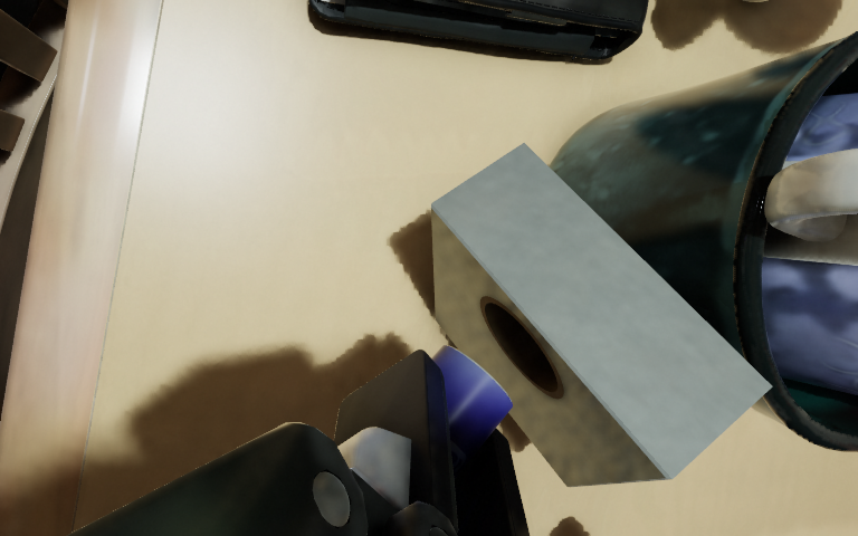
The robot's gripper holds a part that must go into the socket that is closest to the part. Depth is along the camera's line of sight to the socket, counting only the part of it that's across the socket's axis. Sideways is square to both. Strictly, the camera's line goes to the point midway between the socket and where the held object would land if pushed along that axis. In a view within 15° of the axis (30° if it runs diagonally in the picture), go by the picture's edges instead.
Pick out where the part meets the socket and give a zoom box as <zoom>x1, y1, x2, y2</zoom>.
<zoom>370, 230, 580, 440</zoom>
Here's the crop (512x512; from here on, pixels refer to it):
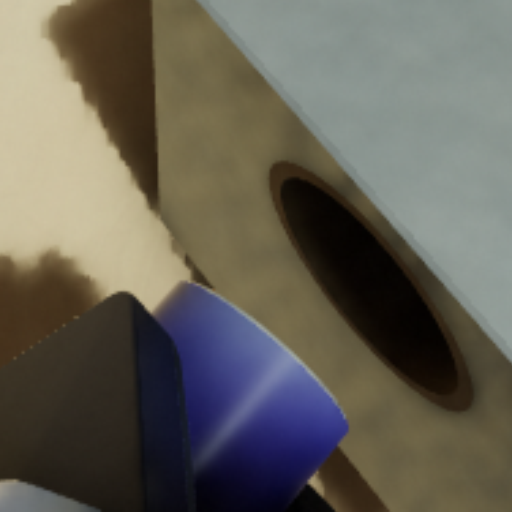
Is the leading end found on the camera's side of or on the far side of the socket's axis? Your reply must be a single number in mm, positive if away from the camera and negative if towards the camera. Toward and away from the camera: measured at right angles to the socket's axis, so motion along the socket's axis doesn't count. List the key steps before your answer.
Leading end at (263, 352), socket at (364, 286)
Gap along the axis ≈ 12.5 mm
Pushed straight in, it lands at (375, 266)
Its miss has a component of 20.4 px towards the camera
Scale that way ≈ 3.11 px/mm
Offset = 20.4 / 3.11 = 6.6 mm
Answer: -6.6
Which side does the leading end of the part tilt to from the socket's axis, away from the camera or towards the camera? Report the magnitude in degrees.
away, 1°
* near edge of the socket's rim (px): (396, 262)
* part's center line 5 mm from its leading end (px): (225, 397)
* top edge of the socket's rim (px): (282, 182)
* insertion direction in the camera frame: [0.80, -0.55, 0.22]
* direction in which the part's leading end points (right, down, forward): [0.66, -0.70, 0.28]
